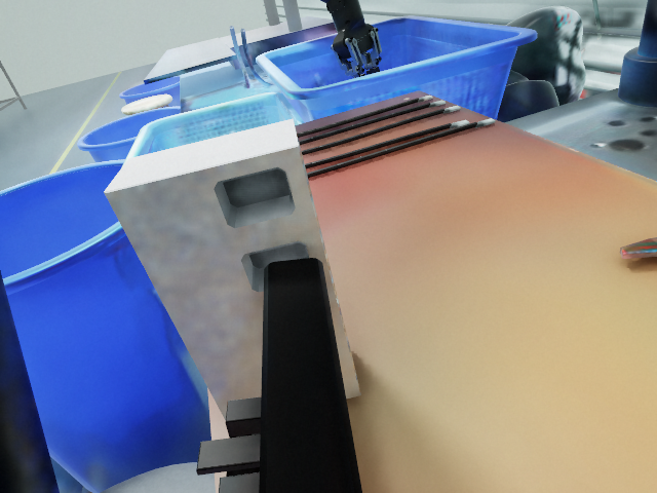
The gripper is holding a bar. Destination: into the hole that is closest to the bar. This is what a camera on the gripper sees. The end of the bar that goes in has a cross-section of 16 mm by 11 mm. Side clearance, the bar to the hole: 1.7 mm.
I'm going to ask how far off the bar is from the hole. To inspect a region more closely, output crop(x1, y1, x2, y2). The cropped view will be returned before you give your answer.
crop(160, 170, 430, 440)
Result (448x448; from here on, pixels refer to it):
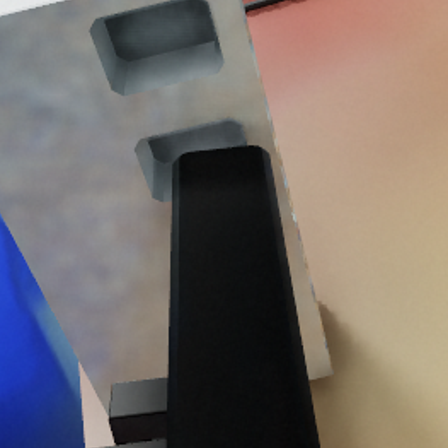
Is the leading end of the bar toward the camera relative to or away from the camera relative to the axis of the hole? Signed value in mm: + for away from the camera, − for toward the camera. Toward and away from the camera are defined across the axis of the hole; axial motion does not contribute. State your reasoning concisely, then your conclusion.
Leading end at (223,170), hole at (195,161)
Gap along the axis ≈ 6.7 mm
Pushed straight in, it lands at (220,149)
Its miss has a component of 10.0 px toward the camera
Scale that way ≈ 4.69 px/mm
Offset = 10.0 / 4.69 = 2.1 mm
Answer: -2.1
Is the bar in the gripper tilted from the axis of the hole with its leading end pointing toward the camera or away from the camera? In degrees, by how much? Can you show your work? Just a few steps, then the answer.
If it were straight, the bar would be seen about 35° from end-on
It's seen about 36° from end-on
Its back end leans 36 - 35 = 1° away from the camera, so its leading end points toward the camera
Answer: 1° toward
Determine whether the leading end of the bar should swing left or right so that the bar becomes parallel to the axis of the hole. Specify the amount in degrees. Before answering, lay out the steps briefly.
Leading end at (223,170)
30 mm back along its center line: (232,301)
If it were straight, that would be at (235,297)
The difference has a component of 3.0 px left
At about 7.41 px/mm, that's 3.0 / 7.41 = 0.4 mm
Its back end leans asin(0.4 / 30) = 1° that way, so its leading end points right
Answer: 1° left
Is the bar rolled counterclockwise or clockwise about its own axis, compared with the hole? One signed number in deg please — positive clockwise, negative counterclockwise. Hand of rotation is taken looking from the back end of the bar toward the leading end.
9
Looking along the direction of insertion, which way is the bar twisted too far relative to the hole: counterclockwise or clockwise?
clockwise
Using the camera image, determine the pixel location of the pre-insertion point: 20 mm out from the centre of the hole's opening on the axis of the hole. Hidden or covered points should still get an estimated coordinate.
(199,233)
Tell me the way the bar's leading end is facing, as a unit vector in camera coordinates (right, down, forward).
[-0.11, -0.54, 0.84]
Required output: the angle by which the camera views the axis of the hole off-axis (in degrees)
34
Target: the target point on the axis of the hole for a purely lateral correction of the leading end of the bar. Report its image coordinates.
(196,183)
